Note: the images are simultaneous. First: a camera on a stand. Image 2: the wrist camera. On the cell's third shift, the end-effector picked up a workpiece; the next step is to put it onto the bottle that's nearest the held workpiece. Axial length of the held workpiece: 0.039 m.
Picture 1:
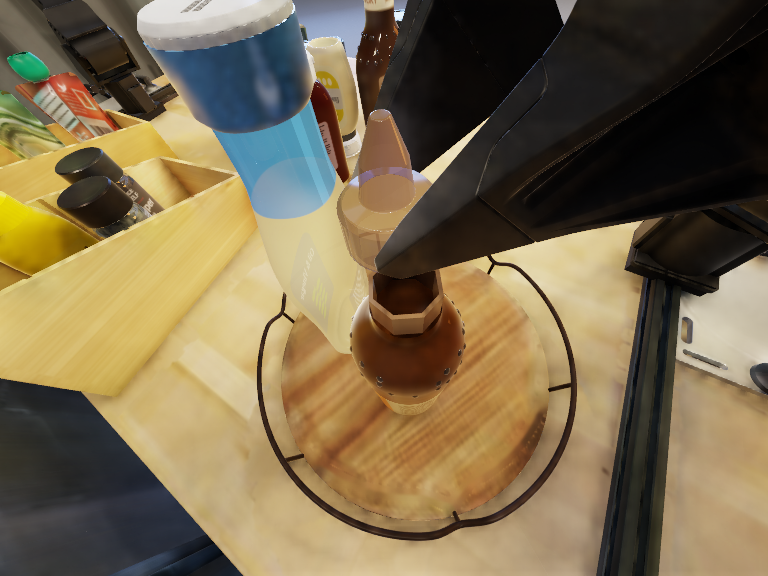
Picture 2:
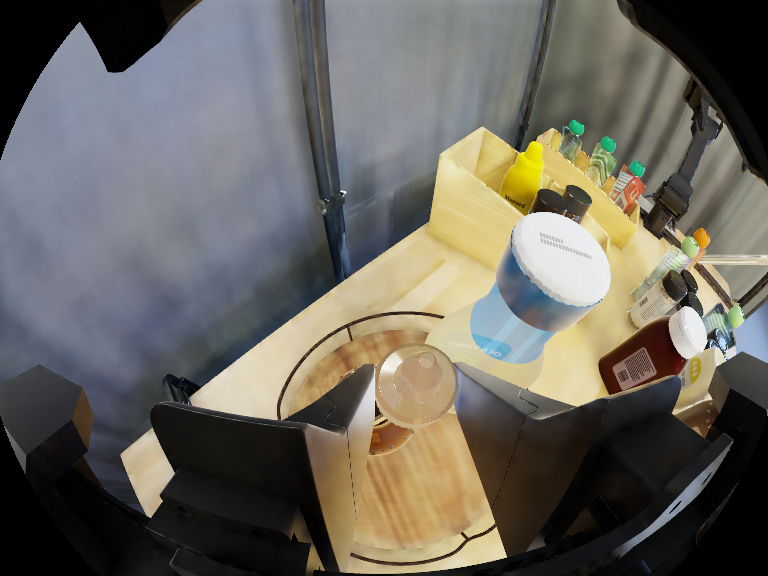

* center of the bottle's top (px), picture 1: [404, 284]
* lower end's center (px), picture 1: [390, 237]
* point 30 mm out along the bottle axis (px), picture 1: [402, 214]
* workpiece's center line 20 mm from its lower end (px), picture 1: [386, 187]
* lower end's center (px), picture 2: [412, 391]
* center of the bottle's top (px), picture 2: [369, 392]
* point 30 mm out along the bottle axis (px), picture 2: [365, 371]
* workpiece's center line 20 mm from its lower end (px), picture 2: [418, 378]
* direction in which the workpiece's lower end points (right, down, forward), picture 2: [-0.01, 0.56, 0.83]
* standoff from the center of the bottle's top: 4 mm
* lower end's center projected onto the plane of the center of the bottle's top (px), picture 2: [411, 393]
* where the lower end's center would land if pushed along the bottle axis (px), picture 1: [391, 244]
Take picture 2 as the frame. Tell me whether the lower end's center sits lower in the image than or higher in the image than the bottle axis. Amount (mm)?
1 mm lower
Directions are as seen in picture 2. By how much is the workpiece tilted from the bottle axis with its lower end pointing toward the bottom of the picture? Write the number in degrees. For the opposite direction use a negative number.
-0.3
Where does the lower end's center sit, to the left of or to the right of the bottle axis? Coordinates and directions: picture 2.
right
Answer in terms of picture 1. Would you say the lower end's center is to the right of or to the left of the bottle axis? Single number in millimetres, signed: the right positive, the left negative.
-4
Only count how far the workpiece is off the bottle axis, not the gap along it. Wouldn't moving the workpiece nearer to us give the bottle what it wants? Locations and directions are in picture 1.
Yes
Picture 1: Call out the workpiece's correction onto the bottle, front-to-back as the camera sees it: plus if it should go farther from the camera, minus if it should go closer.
-17 mm
